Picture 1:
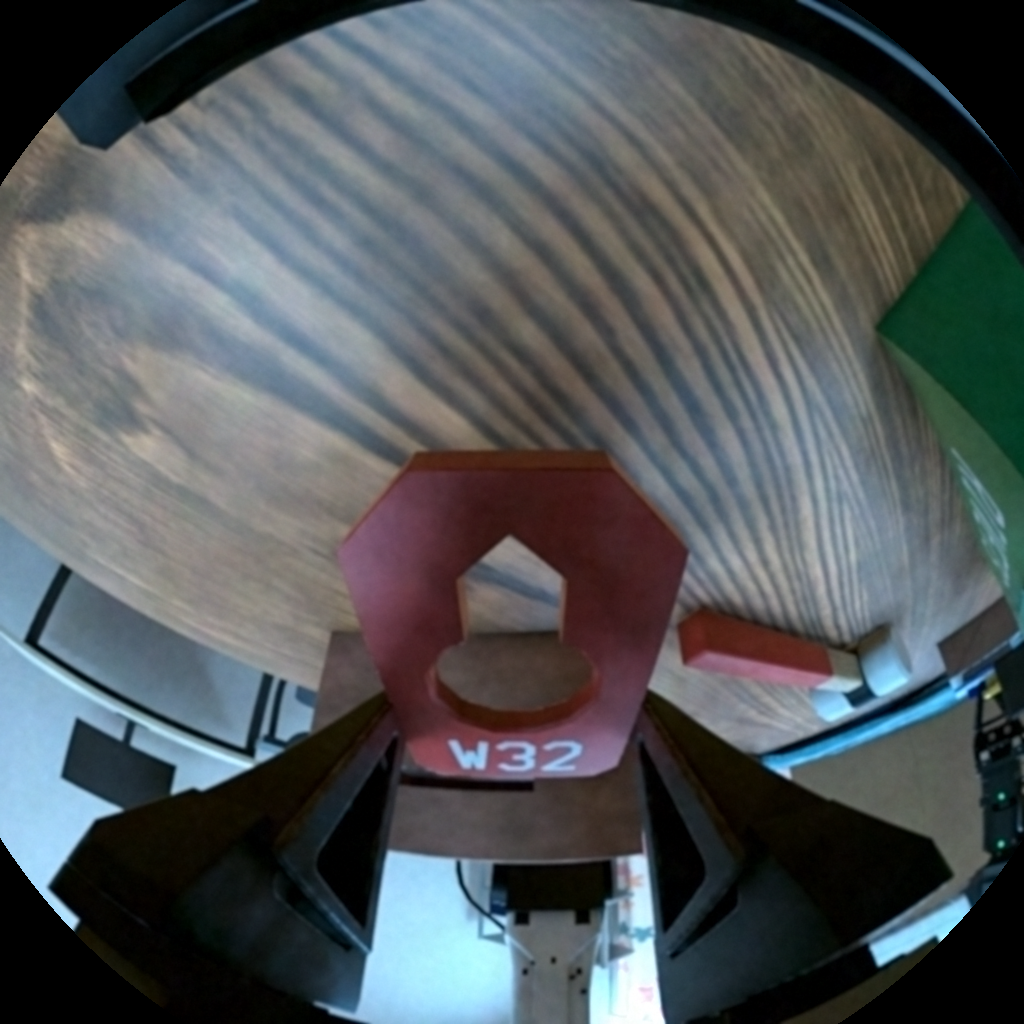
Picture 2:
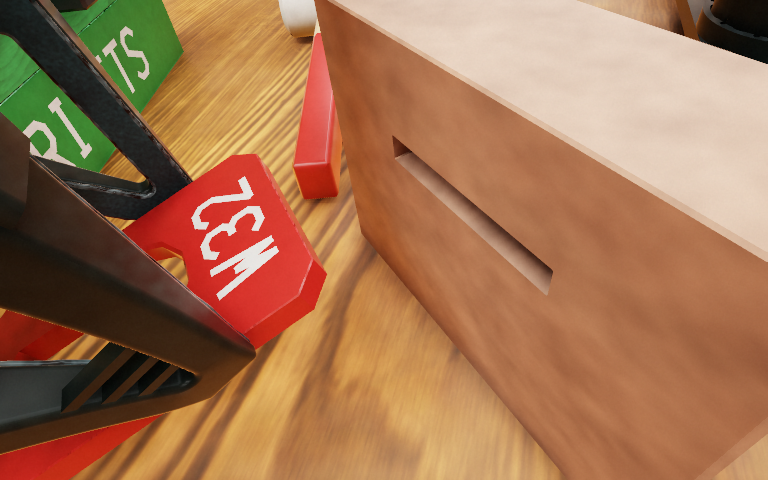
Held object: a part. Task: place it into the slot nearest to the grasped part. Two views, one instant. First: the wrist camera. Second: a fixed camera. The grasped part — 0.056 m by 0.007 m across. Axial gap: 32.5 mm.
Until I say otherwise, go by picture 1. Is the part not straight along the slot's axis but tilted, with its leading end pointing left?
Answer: yes

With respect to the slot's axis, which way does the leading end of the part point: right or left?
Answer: left

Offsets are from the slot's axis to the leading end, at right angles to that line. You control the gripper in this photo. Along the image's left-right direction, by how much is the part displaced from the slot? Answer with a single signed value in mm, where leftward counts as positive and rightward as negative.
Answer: -25.1 mm

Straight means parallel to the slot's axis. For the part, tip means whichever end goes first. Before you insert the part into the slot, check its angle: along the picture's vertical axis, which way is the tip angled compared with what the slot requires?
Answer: Down
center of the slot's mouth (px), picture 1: [455, 780]
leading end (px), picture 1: [516, 766]
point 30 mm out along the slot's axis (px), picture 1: [434, 769]
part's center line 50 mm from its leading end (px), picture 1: [514, 664]
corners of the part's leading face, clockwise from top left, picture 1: [437, 753], [596, 754], [598, 775], [434, 773]
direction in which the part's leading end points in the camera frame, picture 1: [0.02, 0.86, 0.51]
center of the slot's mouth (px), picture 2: [458, 204]
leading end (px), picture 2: [288, 207]
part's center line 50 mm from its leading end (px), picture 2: [117, 324]
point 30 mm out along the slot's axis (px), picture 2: [343, 263]
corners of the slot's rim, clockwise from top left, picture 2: [392, 134], [553, 270], [547, 296], [394, 159]
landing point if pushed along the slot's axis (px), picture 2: [400, 156]
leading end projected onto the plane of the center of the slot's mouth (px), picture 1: [524, 778]
